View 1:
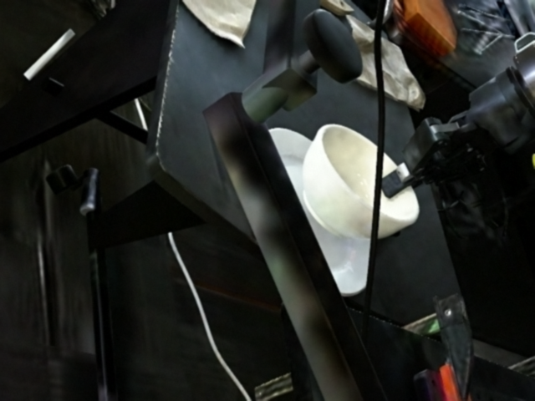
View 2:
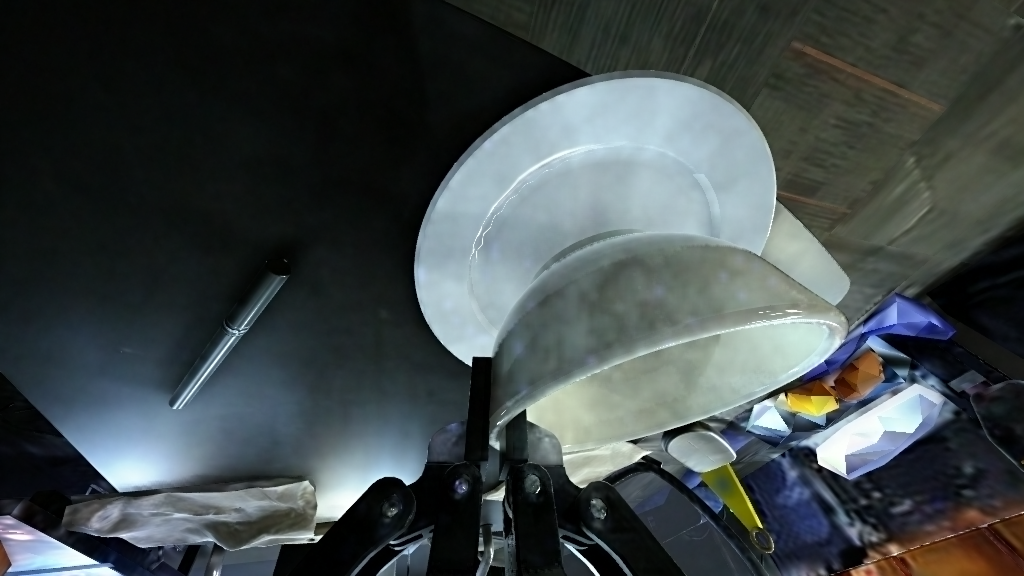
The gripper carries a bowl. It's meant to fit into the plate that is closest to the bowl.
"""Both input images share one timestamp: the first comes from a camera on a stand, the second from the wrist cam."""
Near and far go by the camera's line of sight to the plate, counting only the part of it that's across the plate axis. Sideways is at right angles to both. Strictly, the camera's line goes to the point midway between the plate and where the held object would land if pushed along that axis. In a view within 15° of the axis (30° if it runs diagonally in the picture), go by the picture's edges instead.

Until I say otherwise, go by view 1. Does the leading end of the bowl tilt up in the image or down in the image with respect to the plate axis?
down
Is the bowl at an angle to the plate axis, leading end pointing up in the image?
no
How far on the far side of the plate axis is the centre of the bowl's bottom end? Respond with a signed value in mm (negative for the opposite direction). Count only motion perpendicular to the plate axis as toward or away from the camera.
2.2
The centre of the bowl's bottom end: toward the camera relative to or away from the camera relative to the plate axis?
away
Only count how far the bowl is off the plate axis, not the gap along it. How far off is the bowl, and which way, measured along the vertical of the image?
9.3 mm toward the bottom
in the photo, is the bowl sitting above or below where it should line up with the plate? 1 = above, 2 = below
2
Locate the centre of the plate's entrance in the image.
[317, 209]
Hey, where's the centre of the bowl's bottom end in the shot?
[330, 212]
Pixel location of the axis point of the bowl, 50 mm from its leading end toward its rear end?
[361, 180]
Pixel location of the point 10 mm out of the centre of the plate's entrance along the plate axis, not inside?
[324, 204]
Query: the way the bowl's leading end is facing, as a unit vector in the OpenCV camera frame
[-0.60, 0.64, 0.47]
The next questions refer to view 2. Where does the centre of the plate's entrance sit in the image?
[597, 281]
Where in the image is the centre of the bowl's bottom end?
[597, 281]
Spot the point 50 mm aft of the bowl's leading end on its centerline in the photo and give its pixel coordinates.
[639, 376]
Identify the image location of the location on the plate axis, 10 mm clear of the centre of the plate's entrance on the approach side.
[604, 293]
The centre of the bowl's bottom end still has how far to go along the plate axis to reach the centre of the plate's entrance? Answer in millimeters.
10.1 mm
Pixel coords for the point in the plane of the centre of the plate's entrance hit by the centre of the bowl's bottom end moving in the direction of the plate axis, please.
[591, 269]
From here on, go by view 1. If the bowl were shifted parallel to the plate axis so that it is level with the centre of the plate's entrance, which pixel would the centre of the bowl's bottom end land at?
[322, 216]
